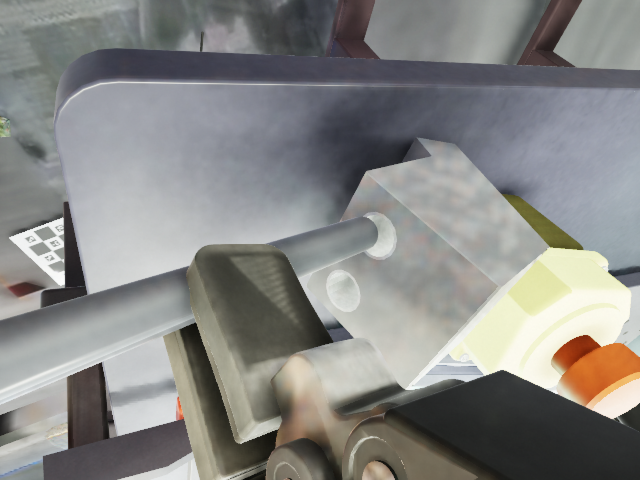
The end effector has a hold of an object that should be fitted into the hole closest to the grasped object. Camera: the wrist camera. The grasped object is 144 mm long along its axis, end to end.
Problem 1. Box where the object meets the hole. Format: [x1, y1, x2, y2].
[280, 170, 420, 310]
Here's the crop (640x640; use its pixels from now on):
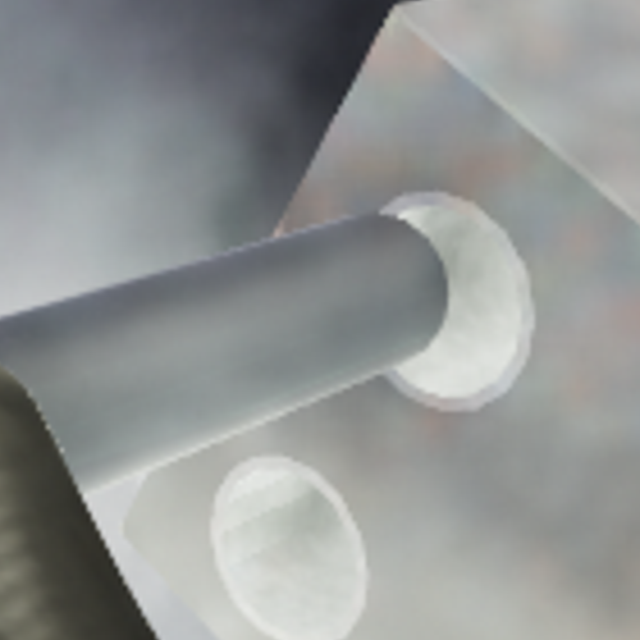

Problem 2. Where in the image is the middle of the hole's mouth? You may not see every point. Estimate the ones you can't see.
(438, 302)

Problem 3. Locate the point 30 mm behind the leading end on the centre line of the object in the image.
(151, 374)

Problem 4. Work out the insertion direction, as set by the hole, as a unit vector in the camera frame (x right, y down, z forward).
[0.66, -0.24, 0.71]

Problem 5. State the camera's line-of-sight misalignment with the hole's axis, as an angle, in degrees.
38.1 degrees

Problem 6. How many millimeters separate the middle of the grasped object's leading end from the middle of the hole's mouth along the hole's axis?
5.0 mm

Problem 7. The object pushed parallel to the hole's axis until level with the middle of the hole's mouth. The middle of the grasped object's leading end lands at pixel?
(432, 270)

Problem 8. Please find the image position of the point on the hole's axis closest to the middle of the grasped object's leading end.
(399, 318)

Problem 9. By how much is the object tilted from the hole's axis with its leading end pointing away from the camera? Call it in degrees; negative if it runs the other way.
8.4
